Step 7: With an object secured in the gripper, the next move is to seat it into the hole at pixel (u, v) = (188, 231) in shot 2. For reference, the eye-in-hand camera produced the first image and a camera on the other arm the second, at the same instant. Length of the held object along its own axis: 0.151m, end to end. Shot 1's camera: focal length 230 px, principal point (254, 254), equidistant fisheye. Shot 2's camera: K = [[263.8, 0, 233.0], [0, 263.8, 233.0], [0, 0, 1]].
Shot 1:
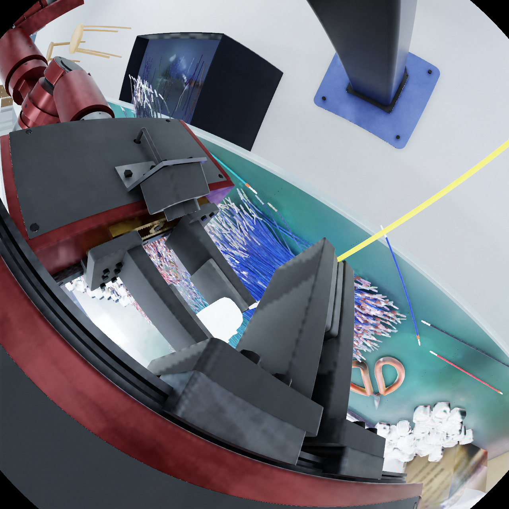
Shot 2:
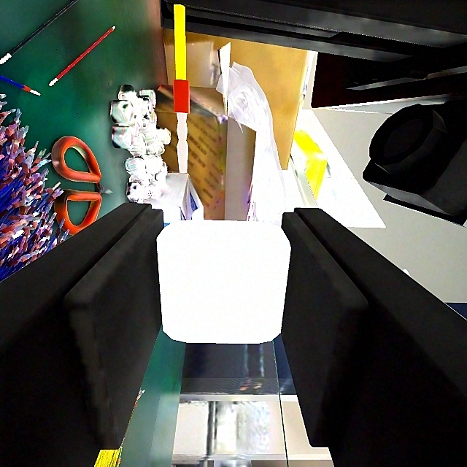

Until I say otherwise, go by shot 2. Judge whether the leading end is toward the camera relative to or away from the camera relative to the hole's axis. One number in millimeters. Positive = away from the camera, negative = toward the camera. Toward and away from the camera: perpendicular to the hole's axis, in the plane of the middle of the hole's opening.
3.3
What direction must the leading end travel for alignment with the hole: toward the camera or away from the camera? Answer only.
toward
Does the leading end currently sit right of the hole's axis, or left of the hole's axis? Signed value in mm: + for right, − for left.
-0.9
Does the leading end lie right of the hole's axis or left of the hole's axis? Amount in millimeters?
left, 0.9 mm
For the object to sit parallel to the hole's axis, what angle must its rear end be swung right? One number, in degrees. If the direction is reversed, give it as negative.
0
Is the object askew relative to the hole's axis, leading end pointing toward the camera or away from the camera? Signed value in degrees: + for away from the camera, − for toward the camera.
1
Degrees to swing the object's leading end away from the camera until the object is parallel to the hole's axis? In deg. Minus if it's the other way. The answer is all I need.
-1
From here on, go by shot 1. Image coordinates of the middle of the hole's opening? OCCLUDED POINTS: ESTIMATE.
(231, 311)
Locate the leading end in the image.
(249, 308)
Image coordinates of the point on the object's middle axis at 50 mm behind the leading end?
(326, 266)
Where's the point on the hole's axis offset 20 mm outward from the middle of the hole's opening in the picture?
(253, 300)
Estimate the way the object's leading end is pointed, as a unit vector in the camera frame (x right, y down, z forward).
[-0.62, 0.47, 0.63]
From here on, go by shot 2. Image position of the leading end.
(183, 172)
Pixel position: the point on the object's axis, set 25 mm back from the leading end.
(180, 35)
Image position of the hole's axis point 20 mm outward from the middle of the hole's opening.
(186, 137)
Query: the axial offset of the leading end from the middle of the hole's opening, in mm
12.7 mm
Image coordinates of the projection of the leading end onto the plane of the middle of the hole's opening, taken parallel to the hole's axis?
(184, 227)
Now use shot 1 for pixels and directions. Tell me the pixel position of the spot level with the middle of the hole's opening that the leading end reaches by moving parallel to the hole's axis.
(236, 314)
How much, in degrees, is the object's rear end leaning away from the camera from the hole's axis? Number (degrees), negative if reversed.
-1
